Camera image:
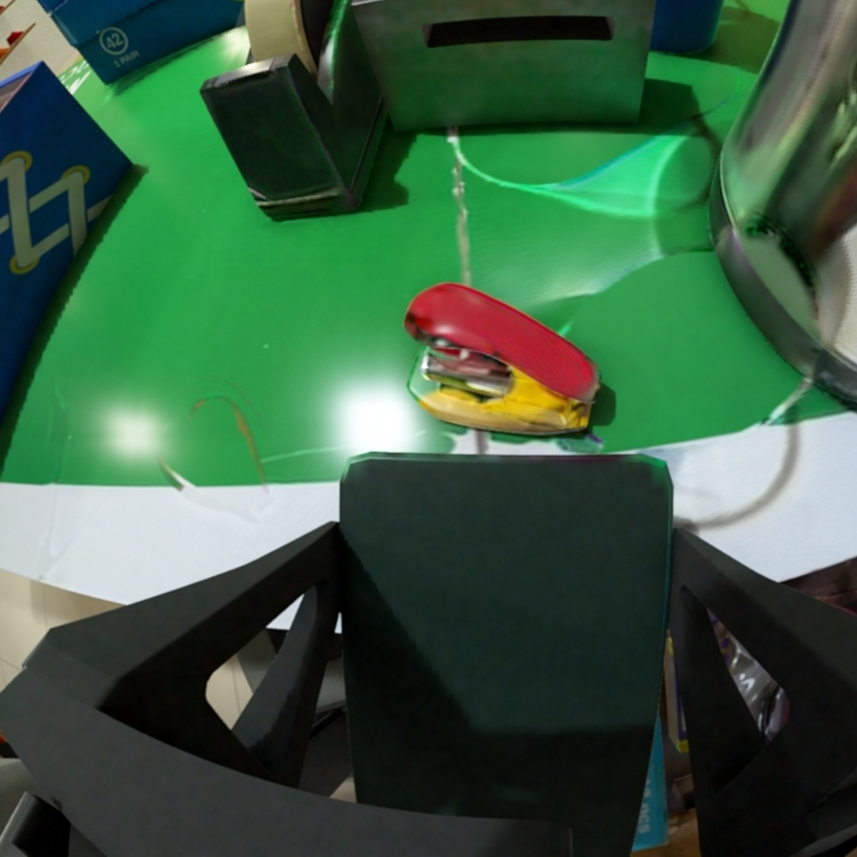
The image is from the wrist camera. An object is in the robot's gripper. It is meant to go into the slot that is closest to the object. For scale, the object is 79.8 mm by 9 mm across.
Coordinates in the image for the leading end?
(505, 454)

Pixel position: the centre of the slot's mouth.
(518, 28)

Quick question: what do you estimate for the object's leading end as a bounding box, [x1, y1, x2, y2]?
[351, 449, 662, 453]

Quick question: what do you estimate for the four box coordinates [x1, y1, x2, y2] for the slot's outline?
[420, 16, 615, 48]

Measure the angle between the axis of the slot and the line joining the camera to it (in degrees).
29°

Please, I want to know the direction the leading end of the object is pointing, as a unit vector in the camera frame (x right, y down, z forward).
[0.01, -0.98, 0.18]

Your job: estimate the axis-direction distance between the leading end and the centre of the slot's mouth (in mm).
177.5 mm

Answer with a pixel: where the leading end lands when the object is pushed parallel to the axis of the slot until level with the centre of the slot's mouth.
(511, 29)

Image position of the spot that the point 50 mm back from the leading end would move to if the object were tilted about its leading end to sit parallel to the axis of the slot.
(499, 665)

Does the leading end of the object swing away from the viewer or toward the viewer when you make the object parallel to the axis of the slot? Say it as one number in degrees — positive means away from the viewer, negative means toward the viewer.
9

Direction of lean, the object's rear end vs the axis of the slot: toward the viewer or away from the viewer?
away

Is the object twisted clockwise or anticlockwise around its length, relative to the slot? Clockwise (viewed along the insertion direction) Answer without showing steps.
clockwise

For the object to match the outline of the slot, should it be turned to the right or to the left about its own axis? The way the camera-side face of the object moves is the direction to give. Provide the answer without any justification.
left
